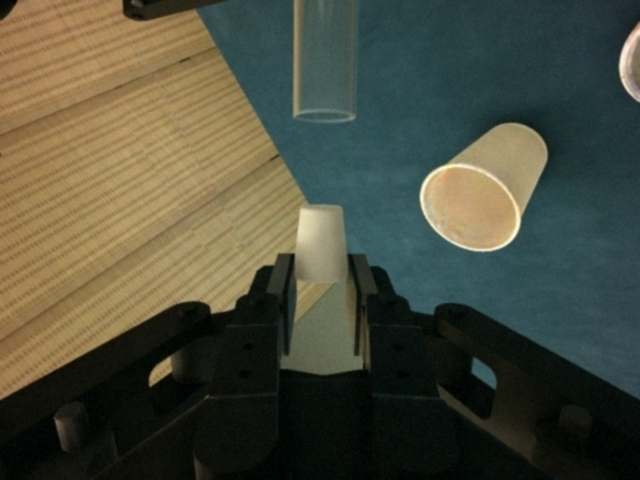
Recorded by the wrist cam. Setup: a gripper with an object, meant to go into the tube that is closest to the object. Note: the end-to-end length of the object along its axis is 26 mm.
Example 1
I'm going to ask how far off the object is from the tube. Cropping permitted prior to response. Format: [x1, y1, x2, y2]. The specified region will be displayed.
[220, 80, 470, 330]
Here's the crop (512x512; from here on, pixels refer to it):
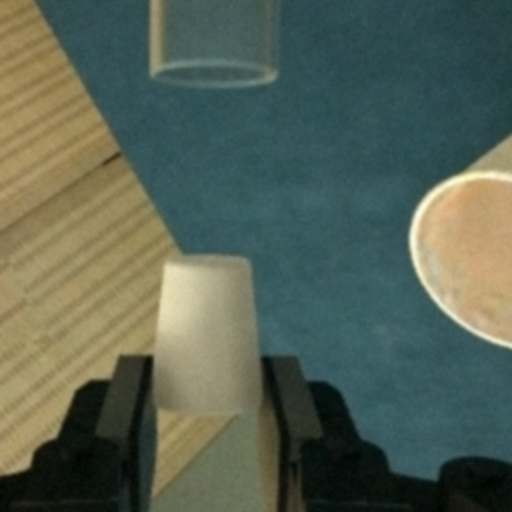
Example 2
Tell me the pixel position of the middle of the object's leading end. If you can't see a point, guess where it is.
[208, 259]
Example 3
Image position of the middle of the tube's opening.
[214, 77]
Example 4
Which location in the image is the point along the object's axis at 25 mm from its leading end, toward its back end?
[206, 395]
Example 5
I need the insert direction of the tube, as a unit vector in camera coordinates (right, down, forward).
[0.01, -0.99, -0.12]
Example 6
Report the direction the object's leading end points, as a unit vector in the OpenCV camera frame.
[0.01, -0.98, -0.19]
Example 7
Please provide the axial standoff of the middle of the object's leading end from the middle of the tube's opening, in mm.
30 mm
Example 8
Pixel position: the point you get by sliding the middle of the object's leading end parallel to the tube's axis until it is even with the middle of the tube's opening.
[210, 86]
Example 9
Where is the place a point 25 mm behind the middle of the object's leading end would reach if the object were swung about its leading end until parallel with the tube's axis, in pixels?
[206, 397]
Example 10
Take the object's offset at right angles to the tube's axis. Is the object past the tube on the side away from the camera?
Yes
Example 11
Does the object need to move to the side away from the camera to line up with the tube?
No
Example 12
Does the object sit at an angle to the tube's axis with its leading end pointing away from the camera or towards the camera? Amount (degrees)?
towards, 4°
